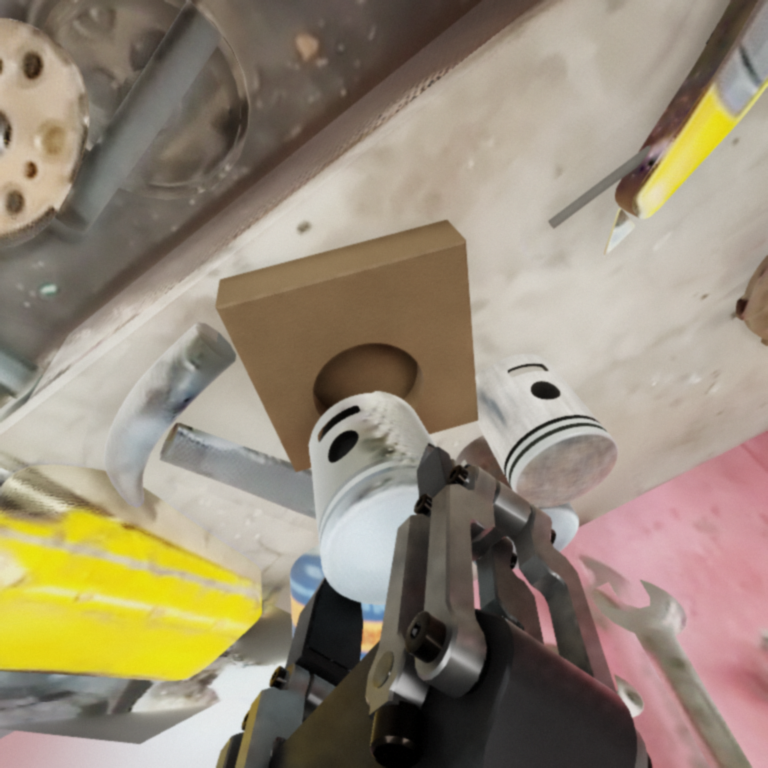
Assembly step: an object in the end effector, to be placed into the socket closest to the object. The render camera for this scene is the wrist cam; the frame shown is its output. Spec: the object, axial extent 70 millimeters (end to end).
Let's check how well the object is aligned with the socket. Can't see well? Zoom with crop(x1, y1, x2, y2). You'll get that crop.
crop(260, 260, 650, 650)
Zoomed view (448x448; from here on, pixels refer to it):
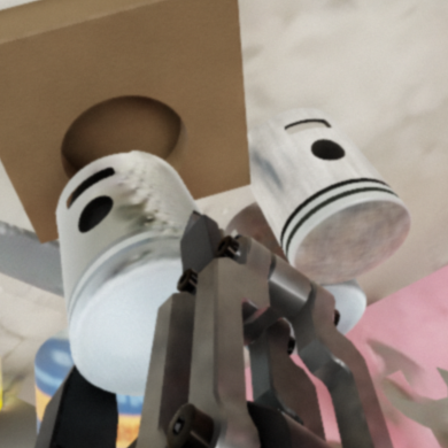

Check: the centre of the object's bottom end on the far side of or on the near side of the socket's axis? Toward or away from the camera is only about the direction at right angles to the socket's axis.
Far side

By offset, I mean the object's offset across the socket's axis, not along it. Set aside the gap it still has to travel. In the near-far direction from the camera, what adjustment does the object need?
Move it nearer the camera.

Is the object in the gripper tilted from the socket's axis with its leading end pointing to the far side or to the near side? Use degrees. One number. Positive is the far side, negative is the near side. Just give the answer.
+11

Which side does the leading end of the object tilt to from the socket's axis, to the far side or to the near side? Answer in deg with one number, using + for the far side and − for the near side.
+11

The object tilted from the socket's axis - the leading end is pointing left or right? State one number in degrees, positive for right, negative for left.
-3

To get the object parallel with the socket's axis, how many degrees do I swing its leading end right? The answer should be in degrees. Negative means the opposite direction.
+3

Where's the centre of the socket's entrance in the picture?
(126, 151)

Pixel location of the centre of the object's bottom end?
(123, 210)

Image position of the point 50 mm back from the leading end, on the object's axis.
(150, 291)

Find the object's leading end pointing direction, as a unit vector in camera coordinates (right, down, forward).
[-0.21, -0.44, 0.87]

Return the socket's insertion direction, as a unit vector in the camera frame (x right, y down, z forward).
[-0.20, -0.61, 0.77]

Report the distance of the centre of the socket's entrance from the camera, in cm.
23.1 cm

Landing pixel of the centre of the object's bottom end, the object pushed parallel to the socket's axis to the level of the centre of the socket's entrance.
(114, 175)

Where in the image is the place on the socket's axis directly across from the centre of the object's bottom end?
(136, 185)

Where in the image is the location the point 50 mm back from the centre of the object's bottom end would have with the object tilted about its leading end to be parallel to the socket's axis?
(148, 312)
